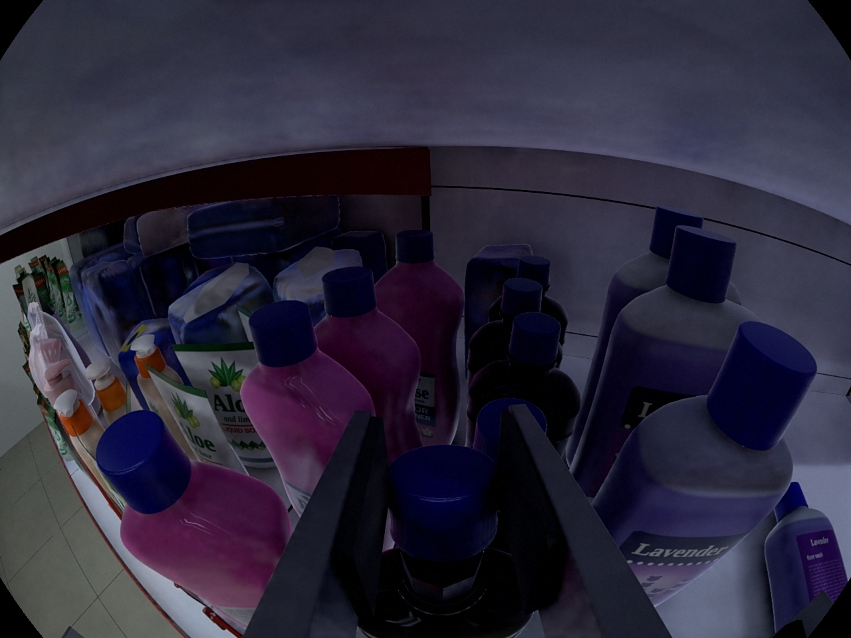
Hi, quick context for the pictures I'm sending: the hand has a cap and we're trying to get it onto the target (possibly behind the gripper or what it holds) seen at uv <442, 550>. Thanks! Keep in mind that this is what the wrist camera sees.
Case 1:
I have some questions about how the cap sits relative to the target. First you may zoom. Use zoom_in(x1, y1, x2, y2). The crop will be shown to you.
zoom_in(350, 430, 540, 620)
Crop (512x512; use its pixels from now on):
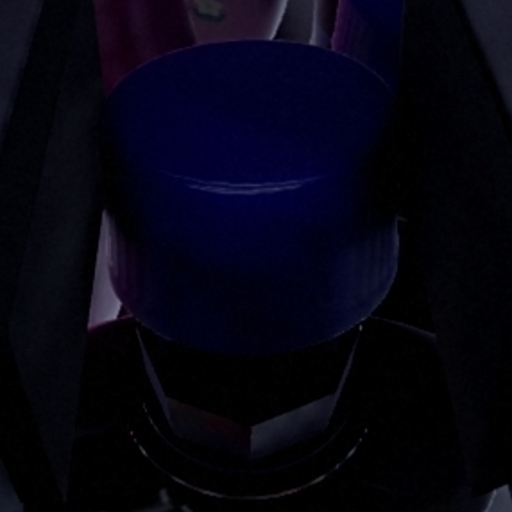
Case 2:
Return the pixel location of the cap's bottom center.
(252, 257)
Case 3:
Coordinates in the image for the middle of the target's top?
(249, 323)
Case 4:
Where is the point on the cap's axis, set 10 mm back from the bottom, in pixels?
(250, 179)
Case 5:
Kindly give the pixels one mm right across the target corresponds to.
9.8
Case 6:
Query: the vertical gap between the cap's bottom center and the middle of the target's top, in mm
7.6
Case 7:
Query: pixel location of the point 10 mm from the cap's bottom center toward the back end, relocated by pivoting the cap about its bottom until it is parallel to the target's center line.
(253, 207)
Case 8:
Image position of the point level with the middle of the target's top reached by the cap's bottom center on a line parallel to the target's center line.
(251, 289)
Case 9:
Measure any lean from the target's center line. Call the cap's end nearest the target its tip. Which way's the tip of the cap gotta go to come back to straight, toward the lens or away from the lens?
Away
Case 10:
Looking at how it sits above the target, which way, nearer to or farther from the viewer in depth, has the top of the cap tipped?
Away from the viewer
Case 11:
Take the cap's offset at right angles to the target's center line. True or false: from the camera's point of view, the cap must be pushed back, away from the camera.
False
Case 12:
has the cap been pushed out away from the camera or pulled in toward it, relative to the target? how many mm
pushed out away from the camera, 4.2 mm
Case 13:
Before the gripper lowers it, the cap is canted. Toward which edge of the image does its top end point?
Left
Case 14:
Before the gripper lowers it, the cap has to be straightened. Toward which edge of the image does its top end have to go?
Right
